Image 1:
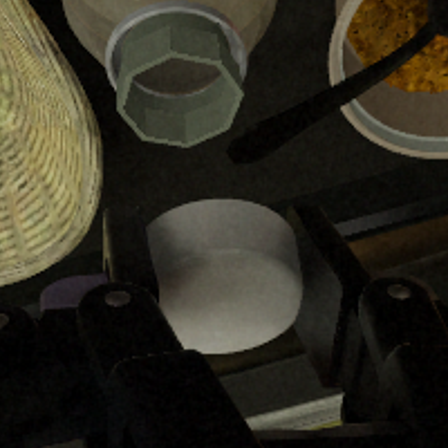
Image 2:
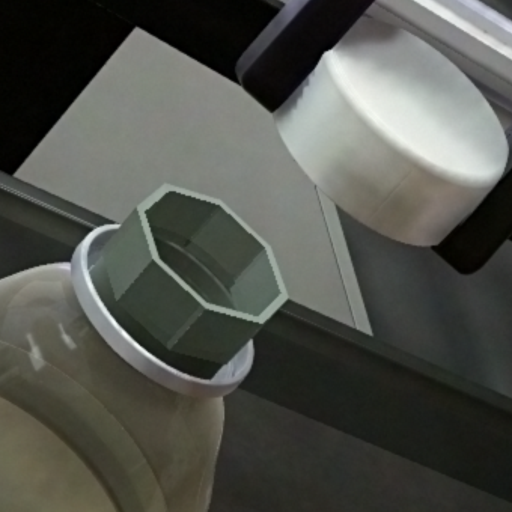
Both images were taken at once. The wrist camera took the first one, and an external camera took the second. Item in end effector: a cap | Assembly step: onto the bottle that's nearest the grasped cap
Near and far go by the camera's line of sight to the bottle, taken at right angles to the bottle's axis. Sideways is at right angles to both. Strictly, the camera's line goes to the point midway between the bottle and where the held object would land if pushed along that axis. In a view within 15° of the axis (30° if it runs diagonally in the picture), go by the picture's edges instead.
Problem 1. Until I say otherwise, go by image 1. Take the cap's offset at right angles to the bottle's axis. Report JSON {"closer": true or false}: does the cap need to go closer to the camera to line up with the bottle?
{"closer": true}
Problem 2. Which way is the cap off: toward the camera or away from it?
Away from the camera, 11.6 mm.
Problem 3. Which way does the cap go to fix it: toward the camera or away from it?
Toward the camera, 11.6 mm.
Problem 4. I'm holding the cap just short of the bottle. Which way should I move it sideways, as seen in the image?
Left.
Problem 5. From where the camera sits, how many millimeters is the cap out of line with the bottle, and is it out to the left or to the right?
3.8 mm, to the right
